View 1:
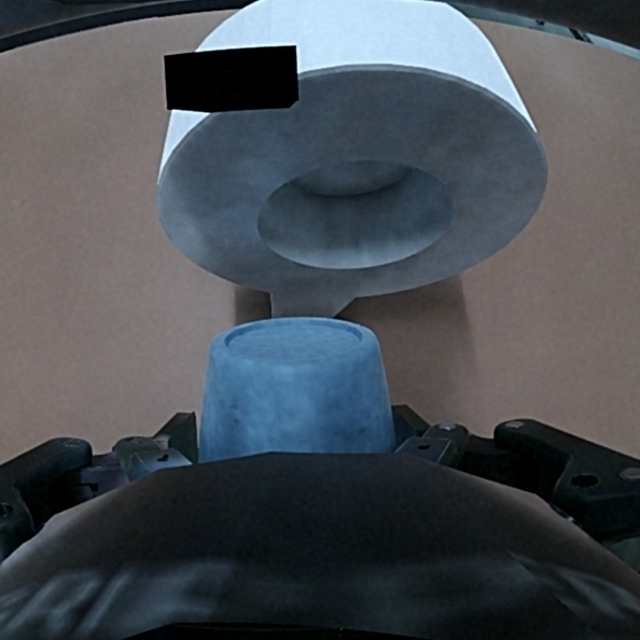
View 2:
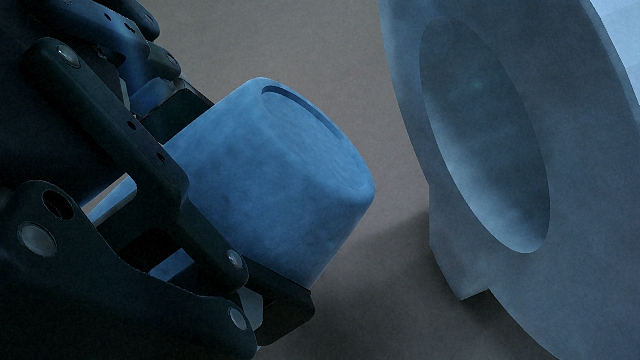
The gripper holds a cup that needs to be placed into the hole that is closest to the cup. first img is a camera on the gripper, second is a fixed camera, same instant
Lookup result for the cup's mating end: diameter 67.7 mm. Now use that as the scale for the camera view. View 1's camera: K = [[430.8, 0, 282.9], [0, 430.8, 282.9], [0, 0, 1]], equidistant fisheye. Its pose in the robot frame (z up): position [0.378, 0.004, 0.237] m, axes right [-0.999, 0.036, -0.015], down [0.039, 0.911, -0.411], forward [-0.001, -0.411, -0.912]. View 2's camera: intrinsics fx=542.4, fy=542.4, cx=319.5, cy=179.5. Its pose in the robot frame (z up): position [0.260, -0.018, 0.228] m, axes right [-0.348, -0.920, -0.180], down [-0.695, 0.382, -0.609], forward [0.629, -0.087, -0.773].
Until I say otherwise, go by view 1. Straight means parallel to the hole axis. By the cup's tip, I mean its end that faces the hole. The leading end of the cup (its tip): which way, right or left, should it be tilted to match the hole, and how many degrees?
Left, 2.1°

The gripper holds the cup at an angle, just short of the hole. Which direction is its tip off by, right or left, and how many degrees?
Right, 2.1 degrees
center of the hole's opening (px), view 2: (474, 137)
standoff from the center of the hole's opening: 40 mm
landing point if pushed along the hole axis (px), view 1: (290, 226)
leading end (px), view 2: (317, 135)
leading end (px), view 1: (293, 336)
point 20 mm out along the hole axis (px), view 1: (362, 275)

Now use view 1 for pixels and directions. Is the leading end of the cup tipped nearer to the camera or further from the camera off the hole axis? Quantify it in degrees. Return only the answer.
nearer, 33.6°
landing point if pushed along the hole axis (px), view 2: (436, 89)
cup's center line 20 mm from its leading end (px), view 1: (295, 393)
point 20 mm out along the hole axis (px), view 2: (410, 162)
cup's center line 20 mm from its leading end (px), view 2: (275, 178)
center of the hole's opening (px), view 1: (356, 225)

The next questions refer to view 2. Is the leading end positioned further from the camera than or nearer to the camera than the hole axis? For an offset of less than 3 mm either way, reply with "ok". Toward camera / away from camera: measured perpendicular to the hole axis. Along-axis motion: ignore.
further
